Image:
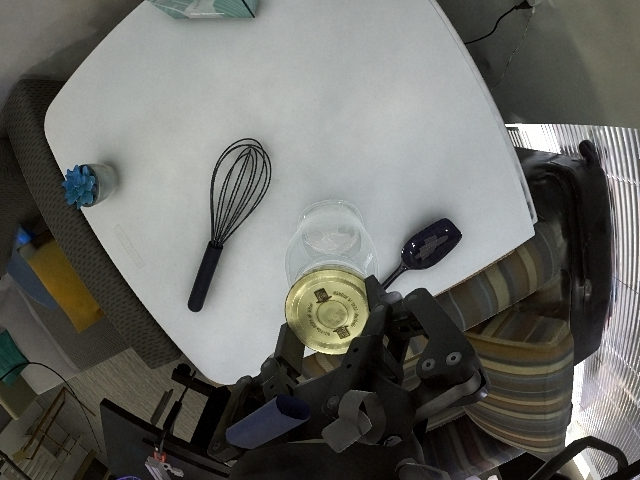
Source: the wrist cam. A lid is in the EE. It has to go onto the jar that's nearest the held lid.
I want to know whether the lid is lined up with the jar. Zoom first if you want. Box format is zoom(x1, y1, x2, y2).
zoom(240, 240, 390, 390)
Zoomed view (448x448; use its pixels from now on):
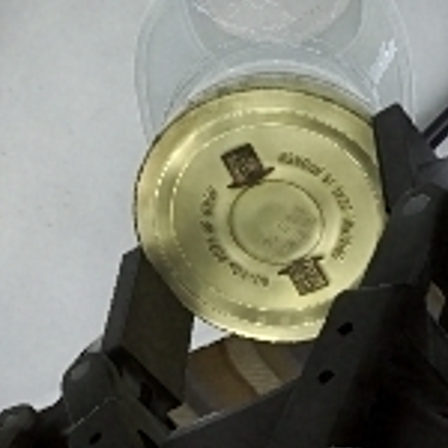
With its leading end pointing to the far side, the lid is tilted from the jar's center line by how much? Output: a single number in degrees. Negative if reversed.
6
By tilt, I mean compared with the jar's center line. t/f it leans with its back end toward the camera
true
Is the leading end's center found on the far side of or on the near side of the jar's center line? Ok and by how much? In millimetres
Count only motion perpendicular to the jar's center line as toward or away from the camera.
0.1 mm to the far side
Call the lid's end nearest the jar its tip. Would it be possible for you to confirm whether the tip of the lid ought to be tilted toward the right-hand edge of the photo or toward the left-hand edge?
It ought to be tilted toward the left-hand edge.
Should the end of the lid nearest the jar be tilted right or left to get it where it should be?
left
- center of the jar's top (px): [276, 164]
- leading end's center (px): [279, 203]
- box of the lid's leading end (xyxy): [143, 71, 418, 319]
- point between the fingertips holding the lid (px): [279, 200]
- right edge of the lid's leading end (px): [419, 206]
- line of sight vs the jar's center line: 29°
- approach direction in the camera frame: [0.03, -0.32, 0.95]
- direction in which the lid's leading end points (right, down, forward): [0.15, -0.22, 0.96]
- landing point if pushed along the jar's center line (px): [278, 165]
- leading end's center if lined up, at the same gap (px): [276, 203]
